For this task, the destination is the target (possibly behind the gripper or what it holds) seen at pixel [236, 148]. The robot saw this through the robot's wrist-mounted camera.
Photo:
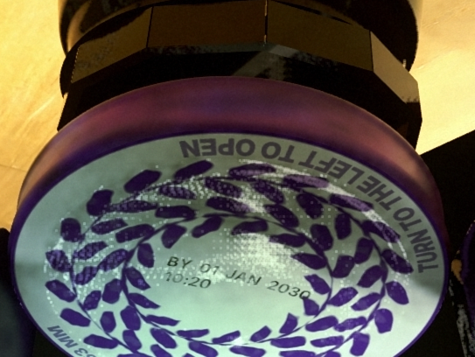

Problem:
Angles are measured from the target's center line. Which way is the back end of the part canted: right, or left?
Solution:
It's canted right.

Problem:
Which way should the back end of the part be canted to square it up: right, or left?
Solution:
It should be canted left.

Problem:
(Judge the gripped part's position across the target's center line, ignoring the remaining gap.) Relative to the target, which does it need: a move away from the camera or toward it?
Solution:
toward

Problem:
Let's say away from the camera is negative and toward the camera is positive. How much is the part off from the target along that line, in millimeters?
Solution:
-2.9 mm

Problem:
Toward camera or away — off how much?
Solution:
2.9 mm away from the camera.

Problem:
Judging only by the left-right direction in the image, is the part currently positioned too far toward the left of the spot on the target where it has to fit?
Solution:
Yes

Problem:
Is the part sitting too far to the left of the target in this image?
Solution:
Yes

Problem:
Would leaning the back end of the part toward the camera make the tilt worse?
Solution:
Yes

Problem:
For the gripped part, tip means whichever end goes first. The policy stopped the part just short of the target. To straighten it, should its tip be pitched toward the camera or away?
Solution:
Its tip should be pitched toward the camera.
